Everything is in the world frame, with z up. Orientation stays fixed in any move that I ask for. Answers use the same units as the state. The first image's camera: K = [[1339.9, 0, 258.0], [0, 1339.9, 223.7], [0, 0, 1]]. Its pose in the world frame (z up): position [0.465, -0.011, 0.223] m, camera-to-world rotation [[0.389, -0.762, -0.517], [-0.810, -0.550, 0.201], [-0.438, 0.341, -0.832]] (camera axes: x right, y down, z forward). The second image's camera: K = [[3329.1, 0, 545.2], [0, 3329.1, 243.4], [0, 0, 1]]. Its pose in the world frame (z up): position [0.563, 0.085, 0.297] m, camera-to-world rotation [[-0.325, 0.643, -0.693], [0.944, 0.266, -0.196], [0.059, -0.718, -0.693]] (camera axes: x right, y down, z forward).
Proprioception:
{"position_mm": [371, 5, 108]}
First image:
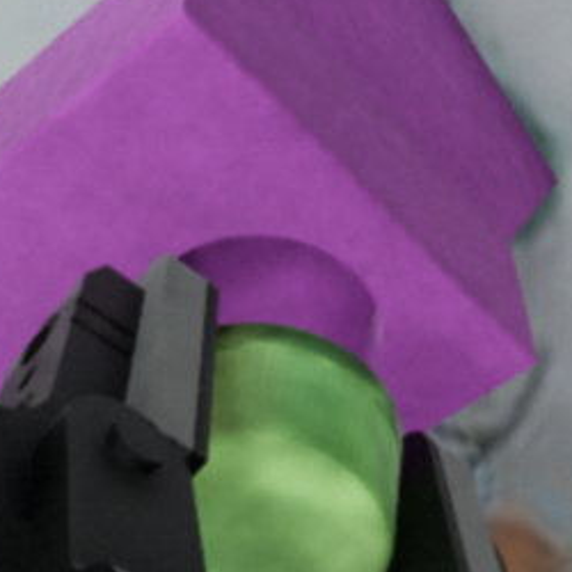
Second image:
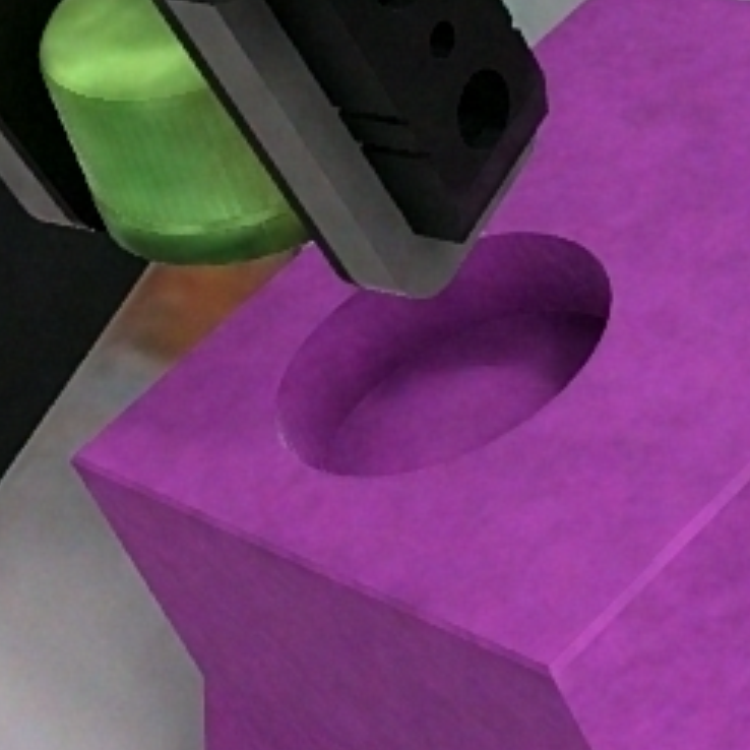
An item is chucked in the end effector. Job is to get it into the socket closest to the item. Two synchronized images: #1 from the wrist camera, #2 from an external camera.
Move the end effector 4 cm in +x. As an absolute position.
[411, 5, 108]

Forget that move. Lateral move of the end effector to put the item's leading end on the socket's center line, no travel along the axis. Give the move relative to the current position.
[-13, -3, -2]
